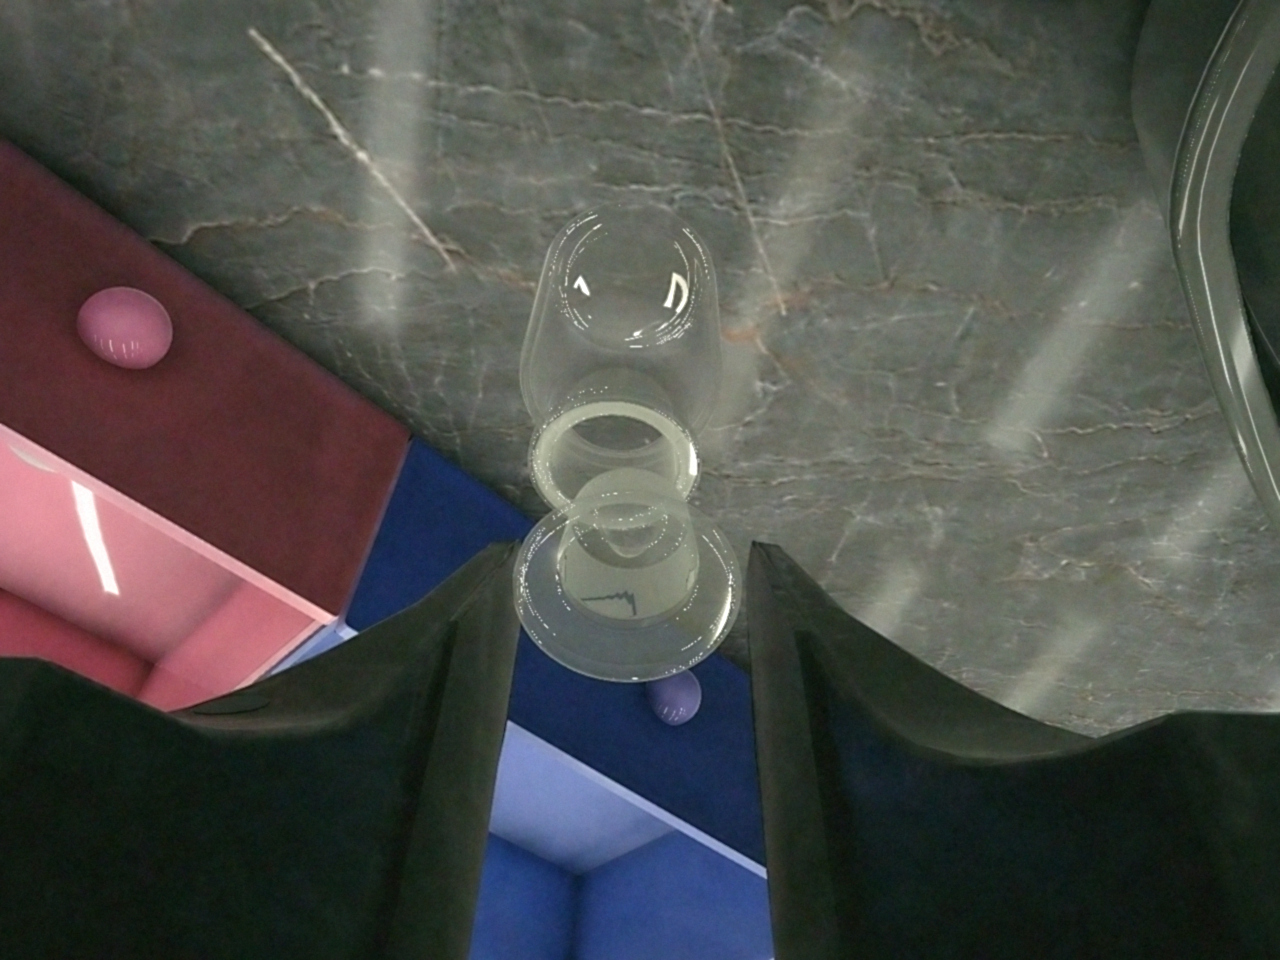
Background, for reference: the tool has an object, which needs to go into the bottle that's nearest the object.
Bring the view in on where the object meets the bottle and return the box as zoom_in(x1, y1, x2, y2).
zoom_in(410, 360, 780, 730)
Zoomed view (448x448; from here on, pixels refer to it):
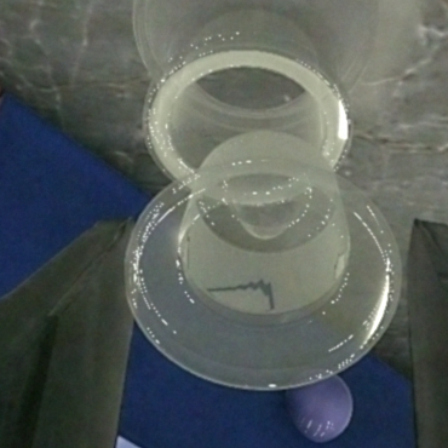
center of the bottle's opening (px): [247, 131]
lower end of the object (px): [266, 194]
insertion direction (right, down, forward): [0.03, -0.63, 0.77]
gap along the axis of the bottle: 11.2 mm
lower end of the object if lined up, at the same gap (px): [244, 177]
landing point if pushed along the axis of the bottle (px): [268, 148]
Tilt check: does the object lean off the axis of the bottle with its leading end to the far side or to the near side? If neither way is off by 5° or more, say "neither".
far side
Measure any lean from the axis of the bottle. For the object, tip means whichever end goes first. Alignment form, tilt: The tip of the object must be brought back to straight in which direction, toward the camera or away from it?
The tip must be brought back 10° toward the camera.
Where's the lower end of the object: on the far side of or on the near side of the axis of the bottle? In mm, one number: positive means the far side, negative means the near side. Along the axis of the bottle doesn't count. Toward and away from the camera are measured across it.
+3.2
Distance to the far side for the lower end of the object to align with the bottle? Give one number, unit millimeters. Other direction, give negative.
-3.2
